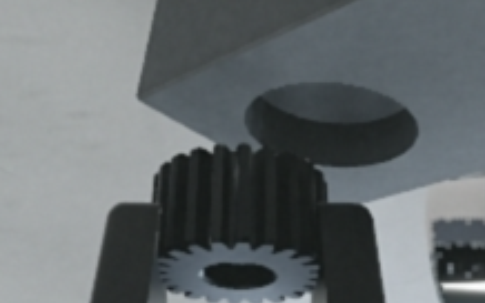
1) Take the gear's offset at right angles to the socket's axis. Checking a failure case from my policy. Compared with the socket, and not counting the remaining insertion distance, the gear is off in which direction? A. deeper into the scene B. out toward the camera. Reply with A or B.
B
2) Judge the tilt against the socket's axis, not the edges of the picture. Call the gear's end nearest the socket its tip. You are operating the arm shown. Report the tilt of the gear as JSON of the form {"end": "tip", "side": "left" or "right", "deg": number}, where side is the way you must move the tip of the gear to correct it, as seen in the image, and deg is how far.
{"end": "tip", "side": "right", "deg": 6}
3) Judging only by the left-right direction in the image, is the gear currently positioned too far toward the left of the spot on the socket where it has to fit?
Yes
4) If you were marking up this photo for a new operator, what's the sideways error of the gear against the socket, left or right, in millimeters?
Left, 11.0 mm
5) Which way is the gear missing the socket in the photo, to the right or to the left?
It's missing it to the left.
